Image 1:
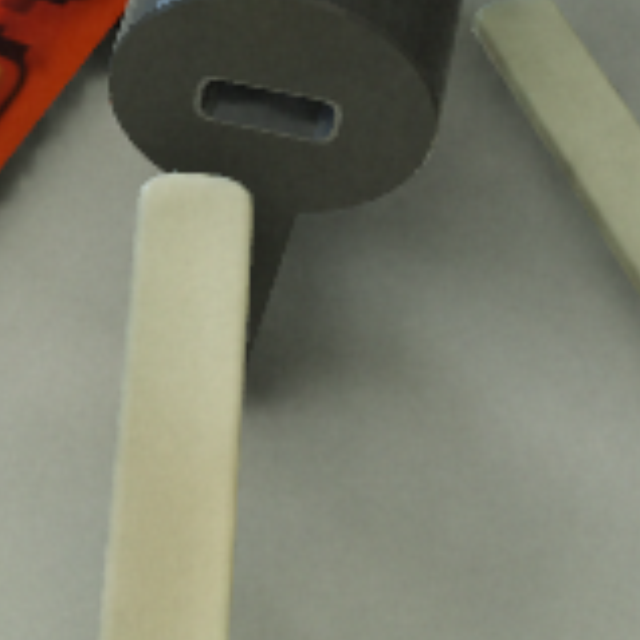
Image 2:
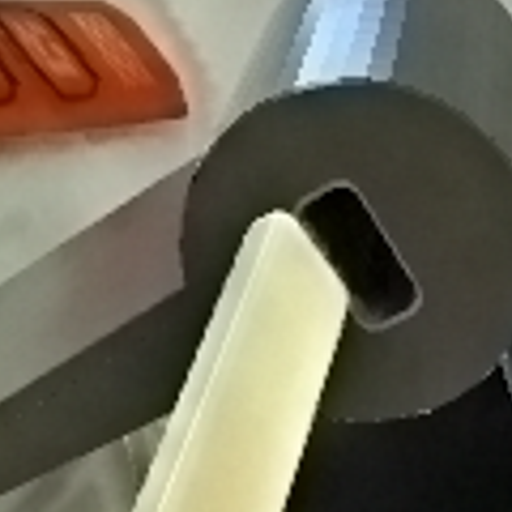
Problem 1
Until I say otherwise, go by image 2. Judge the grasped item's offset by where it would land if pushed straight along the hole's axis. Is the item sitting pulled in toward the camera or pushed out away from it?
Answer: Pulled in toward the camera, 2.0 mm.
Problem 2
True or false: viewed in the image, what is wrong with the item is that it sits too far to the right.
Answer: False
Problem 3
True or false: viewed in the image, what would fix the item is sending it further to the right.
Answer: True
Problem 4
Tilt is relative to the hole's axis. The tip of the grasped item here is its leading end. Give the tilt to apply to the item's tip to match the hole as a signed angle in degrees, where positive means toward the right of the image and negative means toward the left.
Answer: -3°
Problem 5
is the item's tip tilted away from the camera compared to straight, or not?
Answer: no
